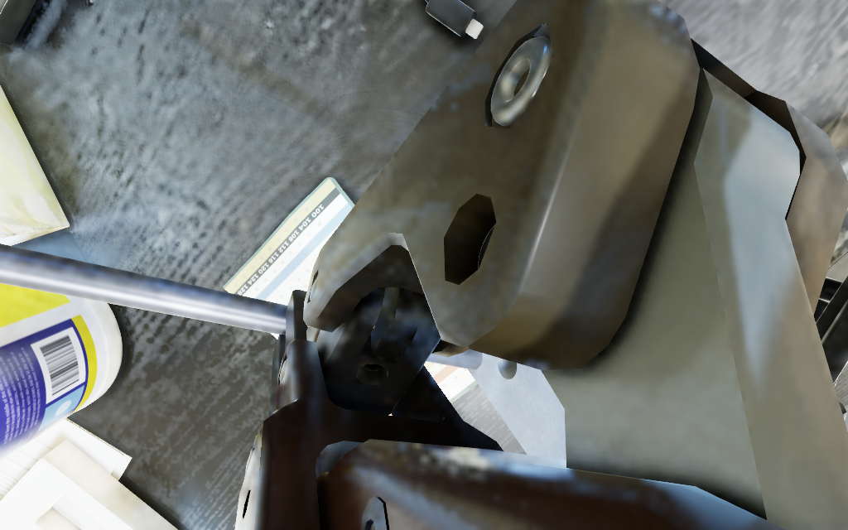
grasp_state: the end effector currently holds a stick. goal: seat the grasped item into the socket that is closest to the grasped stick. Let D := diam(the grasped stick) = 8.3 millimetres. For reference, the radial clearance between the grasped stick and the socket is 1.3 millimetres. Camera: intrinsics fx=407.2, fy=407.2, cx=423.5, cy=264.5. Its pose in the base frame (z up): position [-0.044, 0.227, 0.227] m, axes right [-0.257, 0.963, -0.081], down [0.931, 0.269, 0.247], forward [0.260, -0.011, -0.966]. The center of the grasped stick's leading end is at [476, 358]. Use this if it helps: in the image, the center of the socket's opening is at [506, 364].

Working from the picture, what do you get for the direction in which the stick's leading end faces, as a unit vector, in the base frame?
[0.13, 0.90, -0.41]
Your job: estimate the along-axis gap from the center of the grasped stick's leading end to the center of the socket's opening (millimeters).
14.7
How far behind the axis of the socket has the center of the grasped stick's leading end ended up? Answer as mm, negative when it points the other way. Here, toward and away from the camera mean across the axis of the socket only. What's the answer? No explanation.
-2.2
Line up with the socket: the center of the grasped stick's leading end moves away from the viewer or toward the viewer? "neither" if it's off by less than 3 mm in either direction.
neither
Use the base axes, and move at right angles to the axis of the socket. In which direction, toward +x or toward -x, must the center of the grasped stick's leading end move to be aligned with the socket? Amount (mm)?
3.5 mm +x
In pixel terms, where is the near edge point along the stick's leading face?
[484, 357]
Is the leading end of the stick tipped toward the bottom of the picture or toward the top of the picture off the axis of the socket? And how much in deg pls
12 degrees down
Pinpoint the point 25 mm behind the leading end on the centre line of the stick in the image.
[414, 345]
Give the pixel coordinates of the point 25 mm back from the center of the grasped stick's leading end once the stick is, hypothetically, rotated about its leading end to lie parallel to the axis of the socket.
[412, 362]
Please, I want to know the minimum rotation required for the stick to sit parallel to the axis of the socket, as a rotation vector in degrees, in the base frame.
[-6, 5, 9]
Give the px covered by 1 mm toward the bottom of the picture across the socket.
2.8
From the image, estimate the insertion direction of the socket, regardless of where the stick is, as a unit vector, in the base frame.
[-0.05, 0.86, -0.51]
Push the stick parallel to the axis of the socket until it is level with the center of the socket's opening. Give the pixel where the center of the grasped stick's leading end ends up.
[509, 356]
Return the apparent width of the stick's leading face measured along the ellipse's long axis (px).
24
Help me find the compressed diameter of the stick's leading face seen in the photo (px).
14
